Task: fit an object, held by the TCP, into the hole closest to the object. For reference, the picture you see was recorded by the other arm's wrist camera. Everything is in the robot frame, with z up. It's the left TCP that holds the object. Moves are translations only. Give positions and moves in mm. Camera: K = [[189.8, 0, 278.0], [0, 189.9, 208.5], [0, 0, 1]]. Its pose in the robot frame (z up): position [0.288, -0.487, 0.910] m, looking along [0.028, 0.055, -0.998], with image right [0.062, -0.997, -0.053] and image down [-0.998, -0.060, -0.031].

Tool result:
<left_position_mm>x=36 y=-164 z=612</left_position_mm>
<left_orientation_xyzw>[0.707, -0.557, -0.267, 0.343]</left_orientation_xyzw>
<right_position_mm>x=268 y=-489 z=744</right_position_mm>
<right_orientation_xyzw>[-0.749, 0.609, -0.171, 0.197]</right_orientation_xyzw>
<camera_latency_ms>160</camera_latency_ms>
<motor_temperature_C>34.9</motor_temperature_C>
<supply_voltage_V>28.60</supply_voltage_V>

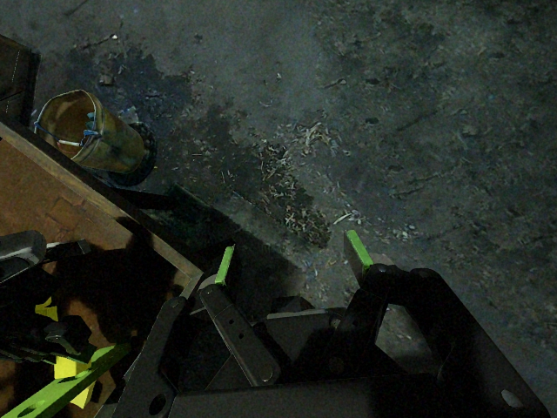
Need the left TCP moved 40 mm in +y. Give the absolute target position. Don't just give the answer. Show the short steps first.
Now at x=36 y=-164 z=612
Move by x=0 y=40 z=0
x: 36 + 0 = 36
y: -164 + 40 = -124
z: 612 + 0 = 612
Answer: x=36 y=-124 z=612
